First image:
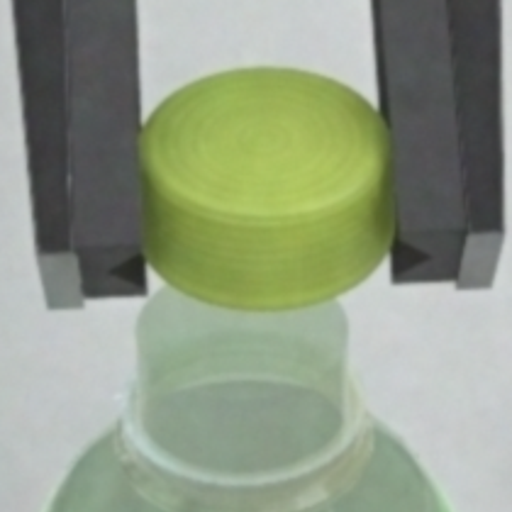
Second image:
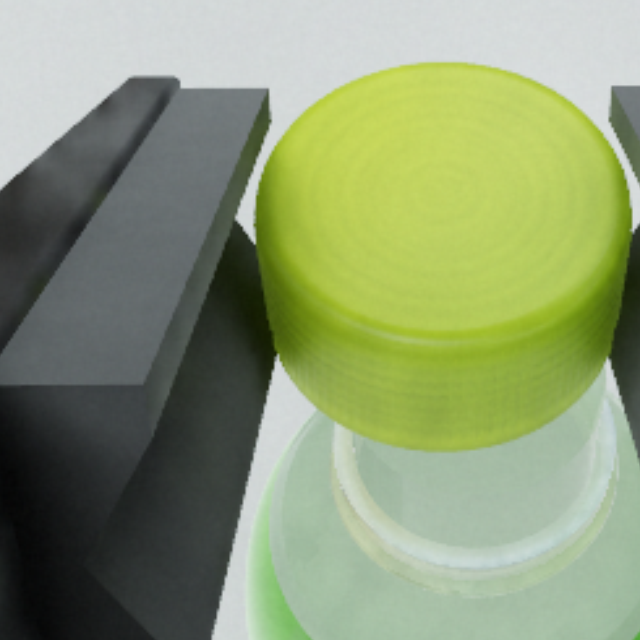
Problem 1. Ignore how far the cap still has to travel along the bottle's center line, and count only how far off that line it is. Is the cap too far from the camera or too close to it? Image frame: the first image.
Too far from the camera, by 2 mm.

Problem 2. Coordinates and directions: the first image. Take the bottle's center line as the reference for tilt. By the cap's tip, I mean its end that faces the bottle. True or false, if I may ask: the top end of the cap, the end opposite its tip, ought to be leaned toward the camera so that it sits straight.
False

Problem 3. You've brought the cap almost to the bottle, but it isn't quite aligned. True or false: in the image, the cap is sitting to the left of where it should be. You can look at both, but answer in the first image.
False

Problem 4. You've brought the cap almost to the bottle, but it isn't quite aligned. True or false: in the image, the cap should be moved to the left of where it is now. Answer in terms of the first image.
True

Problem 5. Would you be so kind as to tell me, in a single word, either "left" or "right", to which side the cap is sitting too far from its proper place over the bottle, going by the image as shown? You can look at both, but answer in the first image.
right
